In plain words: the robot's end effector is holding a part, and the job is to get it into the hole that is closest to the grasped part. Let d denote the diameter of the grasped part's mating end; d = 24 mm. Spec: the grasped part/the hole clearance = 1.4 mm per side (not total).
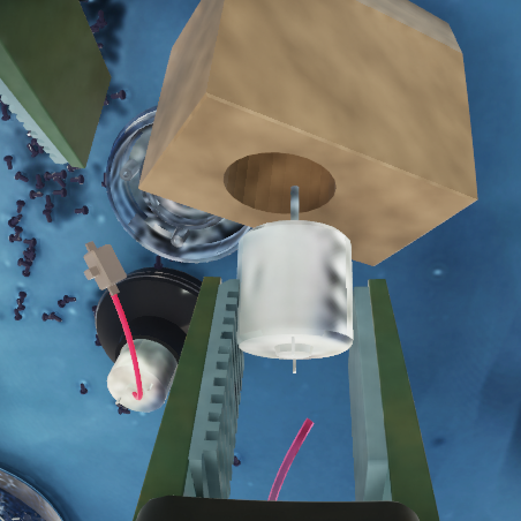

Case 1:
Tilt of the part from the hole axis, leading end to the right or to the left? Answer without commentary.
Left
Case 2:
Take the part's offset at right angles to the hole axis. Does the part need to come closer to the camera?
No.
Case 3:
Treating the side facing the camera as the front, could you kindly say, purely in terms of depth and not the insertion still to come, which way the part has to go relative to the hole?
Toward the back
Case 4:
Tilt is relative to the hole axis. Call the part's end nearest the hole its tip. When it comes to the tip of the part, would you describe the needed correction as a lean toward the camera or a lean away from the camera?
Away
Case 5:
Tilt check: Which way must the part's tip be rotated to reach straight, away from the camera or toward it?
The tip must be rotated 6° away from the camera.
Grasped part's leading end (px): [294, 187]
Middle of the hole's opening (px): [279, 185]
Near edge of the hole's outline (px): [281, 152]
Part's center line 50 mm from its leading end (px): [293, 416]
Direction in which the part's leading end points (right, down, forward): [0.02, -0.86, 0.51]
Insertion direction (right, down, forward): [0.08, -0.80, 0.59]
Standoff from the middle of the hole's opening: 5.5 mm
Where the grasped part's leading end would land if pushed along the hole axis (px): [296, 167]
